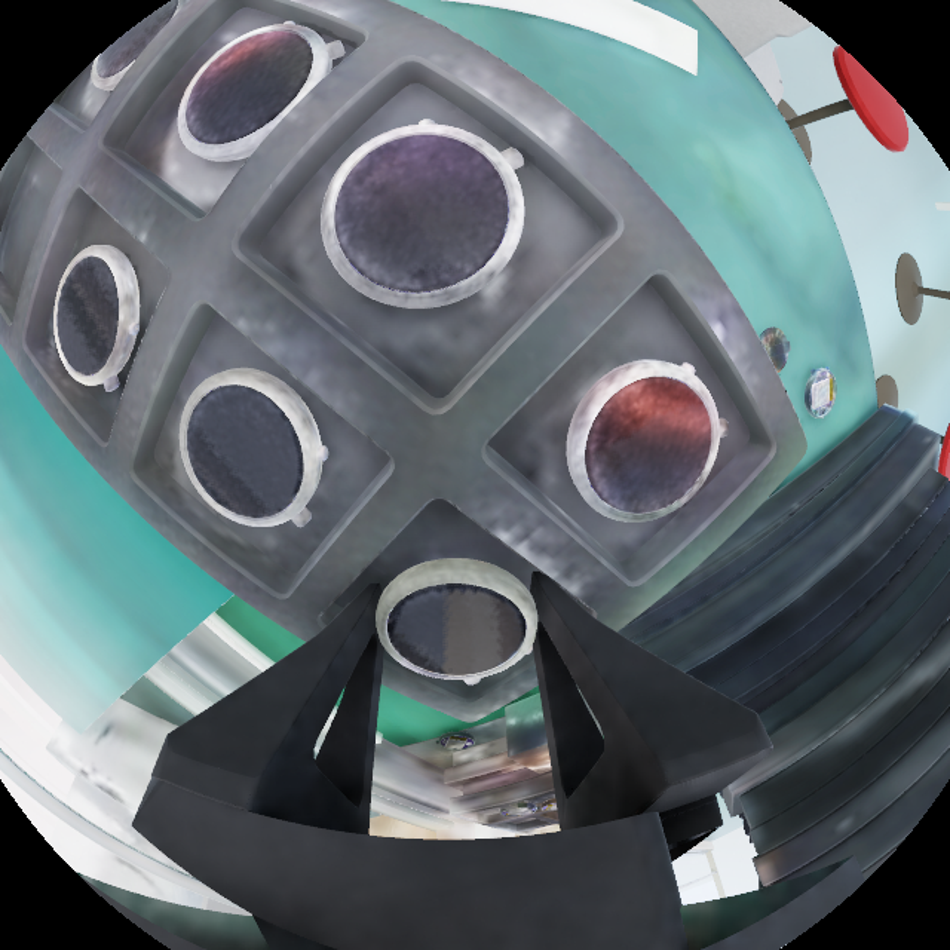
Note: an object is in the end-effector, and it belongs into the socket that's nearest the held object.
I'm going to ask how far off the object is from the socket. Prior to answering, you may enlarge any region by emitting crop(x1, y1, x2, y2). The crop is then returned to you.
crop(200, 370, 650, 820)
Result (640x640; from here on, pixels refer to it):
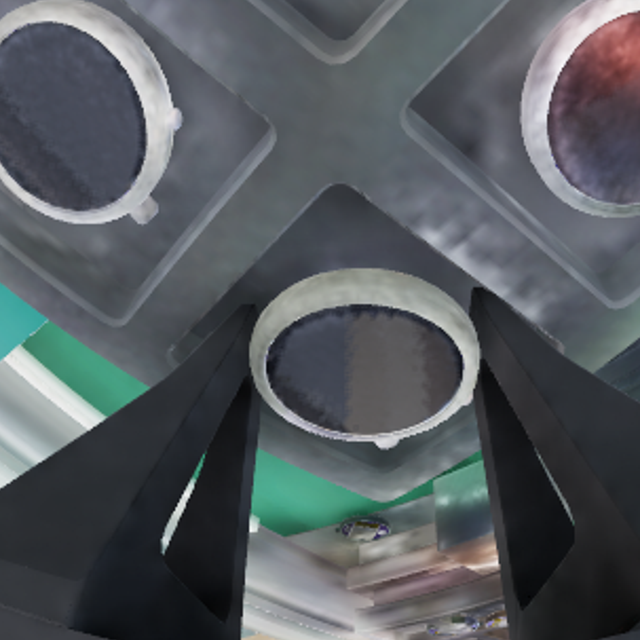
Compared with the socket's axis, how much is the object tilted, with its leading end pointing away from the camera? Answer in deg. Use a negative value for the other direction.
0
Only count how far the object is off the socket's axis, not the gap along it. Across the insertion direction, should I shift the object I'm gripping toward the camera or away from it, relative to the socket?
I should shift it away from the camera.
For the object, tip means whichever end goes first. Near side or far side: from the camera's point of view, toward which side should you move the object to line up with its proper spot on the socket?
Far side
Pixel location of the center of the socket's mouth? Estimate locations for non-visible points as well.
(363, 364)
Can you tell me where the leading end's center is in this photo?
(364, 350)
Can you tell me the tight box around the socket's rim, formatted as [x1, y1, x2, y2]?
[161, 174, 570, 476]
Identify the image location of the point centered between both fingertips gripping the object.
(363, 318)
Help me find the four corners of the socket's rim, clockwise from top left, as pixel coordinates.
(337, 174), (570, 350), (381, 476), (161, 359)
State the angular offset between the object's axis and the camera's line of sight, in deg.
45°
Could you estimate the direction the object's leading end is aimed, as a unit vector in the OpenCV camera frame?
[-0.03, -0.41, 0.91]
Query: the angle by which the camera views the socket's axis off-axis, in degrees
46°
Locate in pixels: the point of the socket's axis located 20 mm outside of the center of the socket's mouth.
(363, 440)
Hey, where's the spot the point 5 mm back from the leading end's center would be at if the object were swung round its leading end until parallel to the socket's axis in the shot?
(364, 368)
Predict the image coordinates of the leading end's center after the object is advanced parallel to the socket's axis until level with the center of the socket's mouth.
(364, 347)
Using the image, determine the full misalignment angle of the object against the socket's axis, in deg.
1°
